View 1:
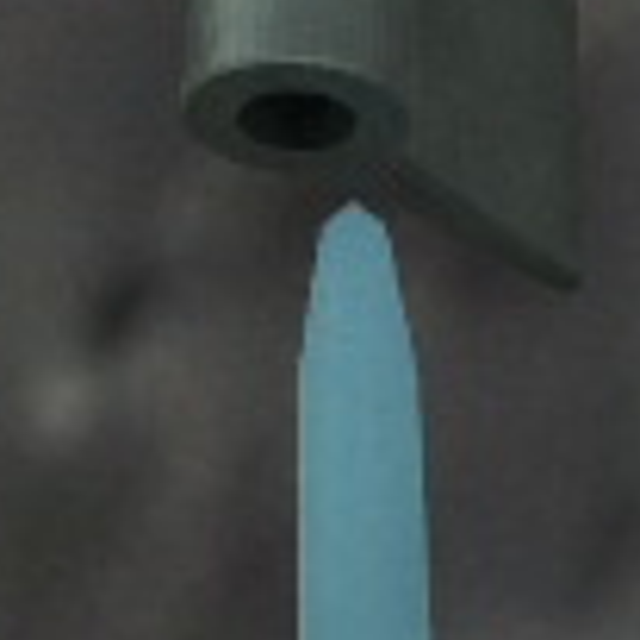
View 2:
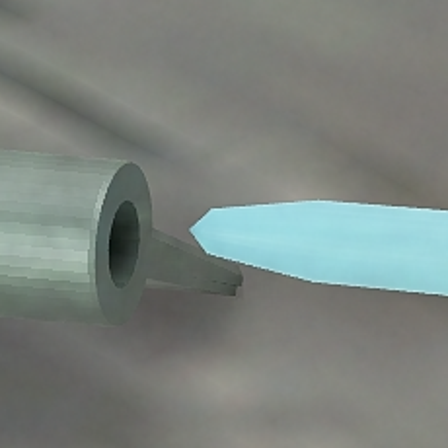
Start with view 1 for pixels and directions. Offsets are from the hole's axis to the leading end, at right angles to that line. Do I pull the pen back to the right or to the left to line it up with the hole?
left

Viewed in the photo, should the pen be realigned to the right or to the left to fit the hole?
Left

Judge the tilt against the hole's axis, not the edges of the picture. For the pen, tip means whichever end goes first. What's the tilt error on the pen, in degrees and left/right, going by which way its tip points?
4° left

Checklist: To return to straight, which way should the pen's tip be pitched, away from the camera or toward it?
The tip should be pitched 4° away from the camera.

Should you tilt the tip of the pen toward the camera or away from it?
away

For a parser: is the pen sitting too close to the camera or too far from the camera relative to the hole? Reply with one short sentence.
It is too far from the camera.

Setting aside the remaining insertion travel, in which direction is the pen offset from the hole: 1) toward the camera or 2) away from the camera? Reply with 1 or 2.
2
